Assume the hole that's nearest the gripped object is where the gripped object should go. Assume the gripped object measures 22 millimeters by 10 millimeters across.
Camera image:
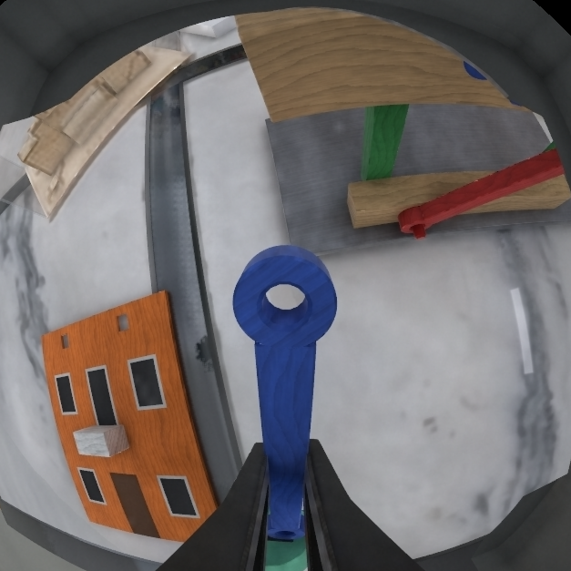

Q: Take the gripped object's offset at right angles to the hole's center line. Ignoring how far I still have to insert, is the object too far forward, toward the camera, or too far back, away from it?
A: It's too far forward.

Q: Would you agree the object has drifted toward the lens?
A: Yes

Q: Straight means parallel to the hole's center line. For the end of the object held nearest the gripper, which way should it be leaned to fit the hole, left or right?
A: left

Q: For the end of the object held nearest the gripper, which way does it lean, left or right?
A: right

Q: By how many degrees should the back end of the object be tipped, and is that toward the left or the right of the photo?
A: 5.4°, toward the left.

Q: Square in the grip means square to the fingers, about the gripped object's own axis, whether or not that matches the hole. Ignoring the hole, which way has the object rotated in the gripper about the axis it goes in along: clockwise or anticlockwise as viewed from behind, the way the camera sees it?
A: clockwise

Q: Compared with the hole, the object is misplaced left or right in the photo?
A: Right

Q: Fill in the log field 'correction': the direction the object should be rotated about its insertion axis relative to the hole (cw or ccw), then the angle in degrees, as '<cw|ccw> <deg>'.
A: cw 4.5

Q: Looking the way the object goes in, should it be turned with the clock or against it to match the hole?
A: With it

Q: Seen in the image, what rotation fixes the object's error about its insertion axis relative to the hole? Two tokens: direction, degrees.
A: clockwise 4.5

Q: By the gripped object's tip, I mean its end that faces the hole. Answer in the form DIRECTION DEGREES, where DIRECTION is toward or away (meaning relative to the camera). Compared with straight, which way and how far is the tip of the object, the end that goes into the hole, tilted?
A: away 6.0

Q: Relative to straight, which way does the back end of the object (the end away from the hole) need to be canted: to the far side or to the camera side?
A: Far side

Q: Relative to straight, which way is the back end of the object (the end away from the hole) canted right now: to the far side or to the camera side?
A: Camera side
